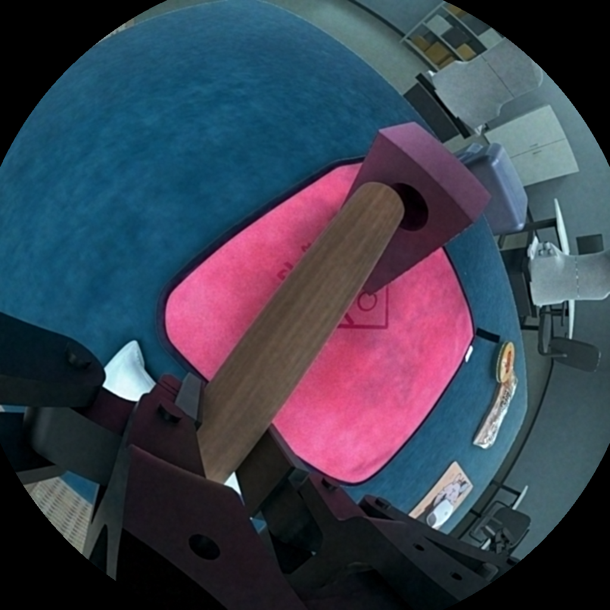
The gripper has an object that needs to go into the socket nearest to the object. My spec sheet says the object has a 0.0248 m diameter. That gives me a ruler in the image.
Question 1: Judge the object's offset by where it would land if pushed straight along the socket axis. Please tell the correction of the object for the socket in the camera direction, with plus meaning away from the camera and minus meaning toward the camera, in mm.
-4 mm
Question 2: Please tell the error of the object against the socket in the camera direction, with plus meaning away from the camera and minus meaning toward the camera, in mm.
+4 mm
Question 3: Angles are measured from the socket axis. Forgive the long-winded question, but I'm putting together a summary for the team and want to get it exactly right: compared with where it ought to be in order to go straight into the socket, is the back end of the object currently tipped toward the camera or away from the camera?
Toward
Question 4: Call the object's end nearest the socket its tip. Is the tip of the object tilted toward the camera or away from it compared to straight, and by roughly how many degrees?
Away from the camera, 2°
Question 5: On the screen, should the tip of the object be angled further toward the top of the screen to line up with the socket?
No
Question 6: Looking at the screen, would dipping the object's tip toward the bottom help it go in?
Yes
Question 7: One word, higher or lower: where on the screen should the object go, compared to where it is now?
lower
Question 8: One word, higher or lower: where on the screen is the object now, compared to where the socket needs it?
higher
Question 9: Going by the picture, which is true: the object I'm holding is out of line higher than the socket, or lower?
higher
